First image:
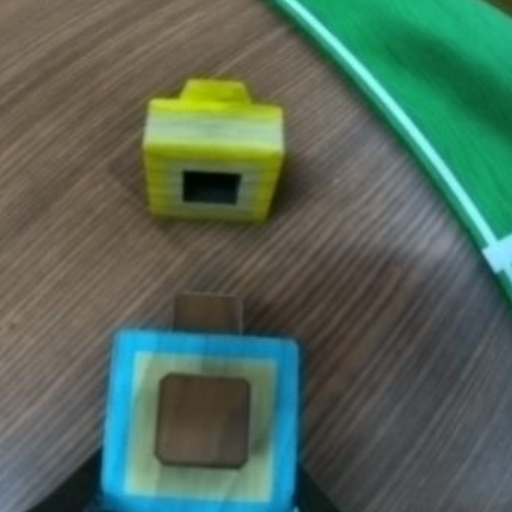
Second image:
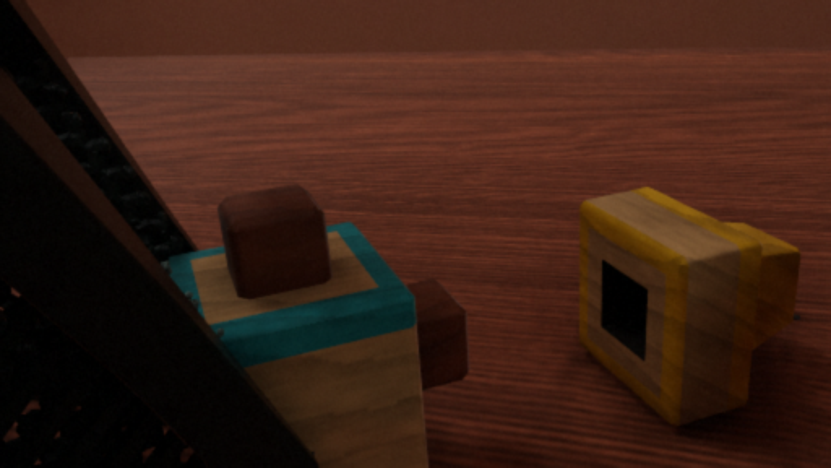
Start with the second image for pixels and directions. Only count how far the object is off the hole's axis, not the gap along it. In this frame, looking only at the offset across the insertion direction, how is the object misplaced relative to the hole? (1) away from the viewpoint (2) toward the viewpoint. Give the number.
2

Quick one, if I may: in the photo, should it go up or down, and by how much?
Down, 4.1 mm
